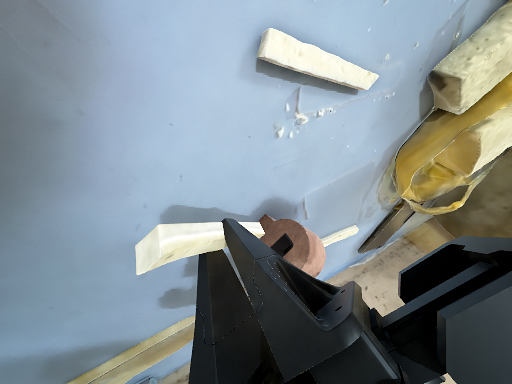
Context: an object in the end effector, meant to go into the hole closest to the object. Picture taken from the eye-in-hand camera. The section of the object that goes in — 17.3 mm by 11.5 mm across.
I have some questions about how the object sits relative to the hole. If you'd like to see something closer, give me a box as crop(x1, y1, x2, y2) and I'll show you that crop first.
crop(200, 170, 330, 300)
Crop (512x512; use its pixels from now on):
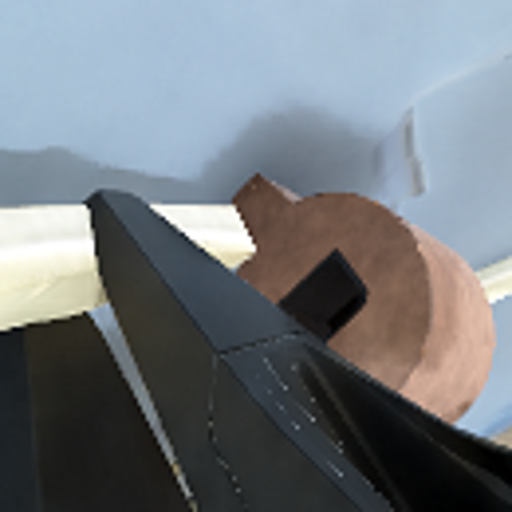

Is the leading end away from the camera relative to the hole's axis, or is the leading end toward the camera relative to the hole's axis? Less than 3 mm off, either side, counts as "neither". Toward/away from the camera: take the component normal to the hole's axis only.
Away

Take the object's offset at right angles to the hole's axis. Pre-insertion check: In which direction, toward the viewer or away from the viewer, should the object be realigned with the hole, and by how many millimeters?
Toward the viewer, 7 mm

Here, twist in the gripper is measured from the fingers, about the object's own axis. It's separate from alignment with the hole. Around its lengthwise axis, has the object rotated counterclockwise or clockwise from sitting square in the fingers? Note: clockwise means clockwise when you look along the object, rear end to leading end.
Clockwise

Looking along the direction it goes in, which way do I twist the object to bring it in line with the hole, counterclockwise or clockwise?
Twist it 12° counterclockwise.

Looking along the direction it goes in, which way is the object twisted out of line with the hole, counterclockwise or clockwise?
It's twisted 12° clockwise out of line.

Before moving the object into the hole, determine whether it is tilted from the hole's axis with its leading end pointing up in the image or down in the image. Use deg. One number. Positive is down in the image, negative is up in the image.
-13

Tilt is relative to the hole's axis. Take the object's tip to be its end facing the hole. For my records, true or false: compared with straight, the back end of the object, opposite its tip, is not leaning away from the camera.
True

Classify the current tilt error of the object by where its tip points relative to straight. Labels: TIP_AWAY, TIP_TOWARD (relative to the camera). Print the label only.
TIP_AWAY

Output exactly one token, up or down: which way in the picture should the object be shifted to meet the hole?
down

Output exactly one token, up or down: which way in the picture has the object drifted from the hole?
up

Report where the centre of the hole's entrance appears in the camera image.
(321,303)

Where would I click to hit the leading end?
(219,246)

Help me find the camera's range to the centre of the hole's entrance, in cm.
19.3 cm

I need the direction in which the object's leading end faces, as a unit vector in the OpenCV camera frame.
[0.42, 0.13, 0.90]

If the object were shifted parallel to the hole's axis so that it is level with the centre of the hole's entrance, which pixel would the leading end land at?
(304,281)

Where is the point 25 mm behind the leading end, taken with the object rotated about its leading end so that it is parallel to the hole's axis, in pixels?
(143,215)
